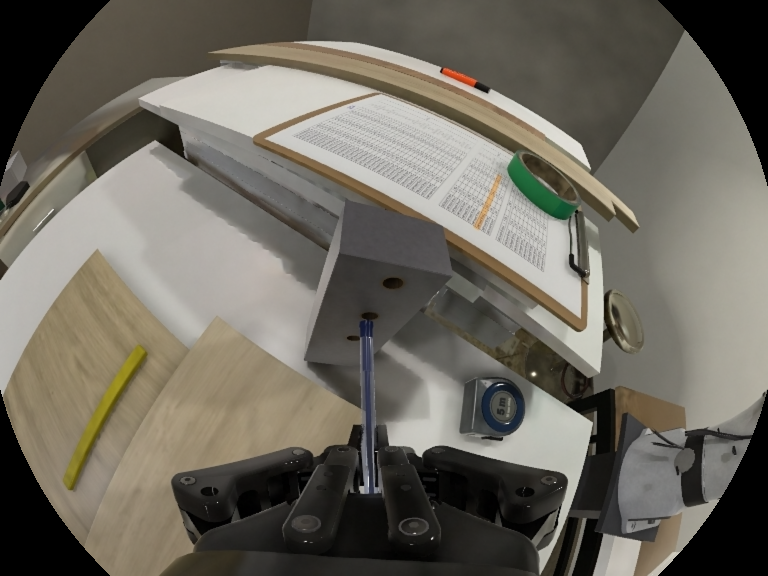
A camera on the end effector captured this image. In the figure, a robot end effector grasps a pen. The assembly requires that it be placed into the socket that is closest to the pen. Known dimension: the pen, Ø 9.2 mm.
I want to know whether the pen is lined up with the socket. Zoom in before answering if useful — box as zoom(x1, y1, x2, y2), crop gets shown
zoom(310, 290, 410, 390)
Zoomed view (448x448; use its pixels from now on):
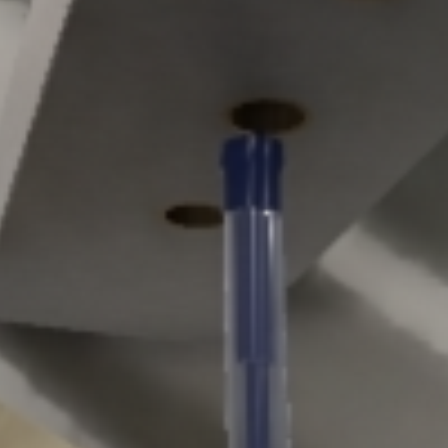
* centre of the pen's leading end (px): [251, 146]
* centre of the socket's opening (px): [266, 117]
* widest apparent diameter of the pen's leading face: 65 px
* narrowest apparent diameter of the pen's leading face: 23 px
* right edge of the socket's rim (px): [305, 117]
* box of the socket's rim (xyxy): [228, 100, 304, 133]
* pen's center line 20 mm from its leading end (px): [254, 288]
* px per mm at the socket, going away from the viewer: 3.2
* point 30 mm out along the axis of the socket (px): [266, 322]
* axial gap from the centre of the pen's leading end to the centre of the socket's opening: 5.7 mm
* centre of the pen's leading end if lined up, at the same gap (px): [266, 154]
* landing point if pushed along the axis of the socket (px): [252, 109]

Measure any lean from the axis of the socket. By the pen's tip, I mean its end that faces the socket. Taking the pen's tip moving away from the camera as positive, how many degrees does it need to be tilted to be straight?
4°

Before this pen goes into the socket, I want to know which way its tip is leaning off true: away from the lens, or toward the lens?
Toward the lens

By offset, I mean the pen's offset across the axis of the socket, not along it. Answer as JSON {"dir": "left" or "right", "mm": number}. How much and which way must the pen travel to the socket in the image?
{"dir": "right", "mm": 2.0}

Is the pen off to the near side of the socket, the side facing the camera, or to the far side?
near
